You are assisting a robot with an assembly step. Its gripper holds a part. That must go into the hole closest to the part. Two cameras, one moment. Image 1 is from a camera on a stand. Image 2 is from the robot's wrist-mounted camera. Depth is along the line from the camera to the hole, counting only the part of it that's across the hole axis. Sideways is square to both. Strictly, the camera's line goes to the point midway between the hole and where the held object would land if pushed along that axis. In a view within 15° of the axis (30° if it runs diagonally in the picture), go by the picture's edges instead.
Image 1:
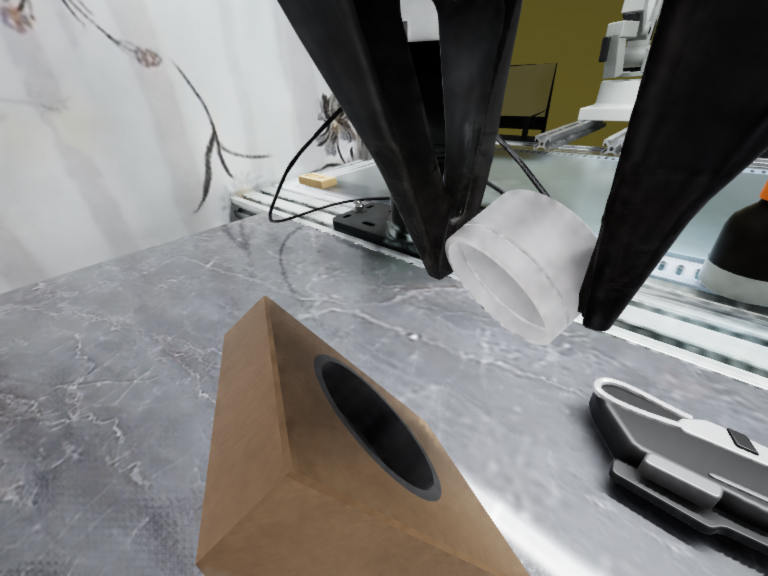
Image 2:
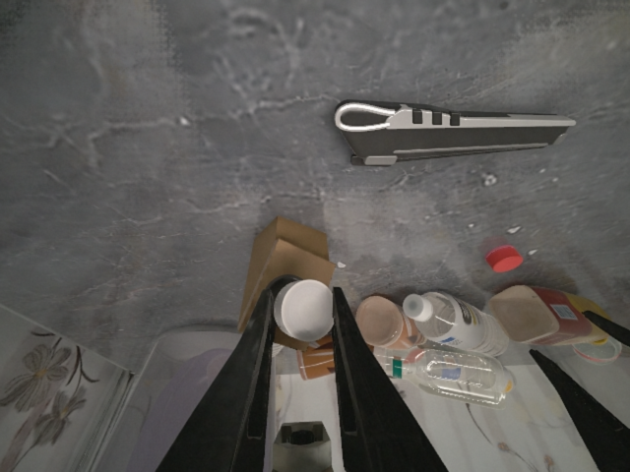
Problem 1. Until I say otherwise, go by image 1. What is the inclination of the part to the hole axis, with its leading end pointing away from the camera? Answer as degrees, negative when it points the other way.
-5
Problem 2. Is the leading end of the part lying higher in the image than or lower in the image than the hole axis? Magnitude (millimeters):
Higher, 2 mm
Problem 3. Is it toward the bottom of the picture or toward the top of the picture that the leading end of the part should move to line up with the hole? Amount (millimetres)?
Down, 2 mm
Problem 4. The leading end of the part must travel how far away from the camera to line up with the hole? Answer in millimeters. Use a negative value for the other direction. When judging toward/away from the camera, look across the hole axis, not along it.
-1
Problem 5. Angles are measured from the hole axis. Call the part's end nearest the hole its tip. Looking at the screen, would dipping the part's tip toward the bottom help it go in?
Yes
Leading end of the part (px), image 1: (492, 292)
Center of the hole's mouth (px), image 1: (377, 418)
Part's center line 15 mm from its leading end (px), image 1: (540, 249)
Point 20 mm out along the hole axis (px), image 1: (443, 353)
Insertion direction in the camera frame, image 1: [-0.71, 0.70, -0.02]
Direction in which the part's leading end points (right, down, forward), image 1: [-0.76, 0.64, -0.09]
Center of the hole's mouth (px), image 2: (287, 300)
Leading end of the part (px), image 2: (300, 308)
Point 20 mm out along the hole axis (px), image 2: (295, 304)
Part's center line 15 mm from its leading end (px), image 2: (309, 309)
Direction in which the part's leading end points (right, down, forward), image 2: [-0.37, 0.25, 0.90]
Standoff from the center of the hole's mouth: 37 mm
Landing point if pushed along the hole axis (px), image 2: (284, 300)
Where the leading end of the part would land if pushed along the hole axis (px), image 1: (372, 411)
